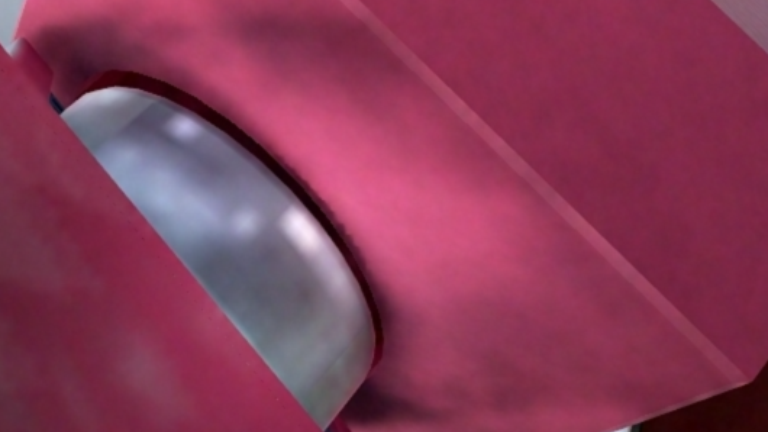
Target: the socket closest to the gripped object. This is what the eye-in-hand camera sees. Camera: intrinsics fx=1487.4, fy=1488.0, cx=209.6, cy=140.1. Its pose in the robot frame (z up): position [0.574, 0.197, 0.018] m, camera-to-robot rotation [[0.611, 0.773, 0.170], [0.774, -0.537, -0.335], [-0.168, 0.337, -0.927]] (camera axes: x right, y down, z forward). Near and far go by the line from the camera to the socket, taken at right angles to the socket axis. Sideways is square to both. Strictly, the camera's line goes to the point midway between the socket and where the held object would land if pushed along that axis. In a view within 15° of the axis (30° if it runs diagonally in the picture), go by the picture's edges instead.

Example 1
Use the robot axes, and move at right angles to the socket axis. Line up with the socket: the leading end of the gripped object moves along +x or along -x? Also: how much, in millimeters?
+x, 0.4 mm
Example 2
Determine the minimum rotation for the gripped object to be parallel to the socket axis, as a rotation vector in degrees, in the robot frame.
[0, -1, -1]
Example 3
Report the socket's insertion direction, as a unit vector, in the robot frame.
[0.00, 0.70, -0.72]
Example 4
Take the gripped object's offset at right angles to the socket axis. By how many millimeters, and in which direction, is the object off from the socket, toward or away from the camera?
3.0 mm toward the camera
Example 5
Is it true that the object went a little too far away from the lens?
No
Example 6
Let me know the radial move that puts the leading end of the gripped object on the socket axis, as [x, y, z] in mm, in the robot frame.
[0.4, -2.1, -2.1]
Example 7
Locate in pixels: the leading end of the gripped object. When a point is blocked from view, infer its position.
(223, 235)
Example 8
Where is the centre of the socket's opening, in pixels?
(220, 233)
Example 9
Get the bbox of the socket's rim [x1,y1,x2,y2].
[74, 71, 382, 384]
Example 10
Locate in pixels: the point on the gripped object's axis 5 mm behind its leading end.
(194, 264)
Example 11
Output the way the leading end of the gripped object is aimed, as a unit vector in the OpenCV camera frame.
[0.65, -0.63, 0.42]
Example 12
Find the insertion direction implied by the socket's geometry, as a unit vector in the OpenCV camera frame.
[0.66, -0.62, 0.43]
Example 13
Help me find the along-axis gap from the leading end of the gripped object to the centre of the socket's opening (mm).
1.1 mm
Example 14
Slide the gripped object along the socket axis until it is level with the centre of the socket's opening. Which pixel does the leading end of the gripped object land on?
(230, 228)
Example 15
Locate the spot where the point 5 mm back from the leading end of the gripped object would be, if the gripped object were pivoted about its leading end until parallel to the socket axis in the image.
(194, 264)
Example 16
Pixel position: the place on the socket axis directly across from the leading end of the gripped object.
(214, 240)
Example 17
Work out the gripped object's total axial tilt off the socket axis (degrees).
1.1 degrees
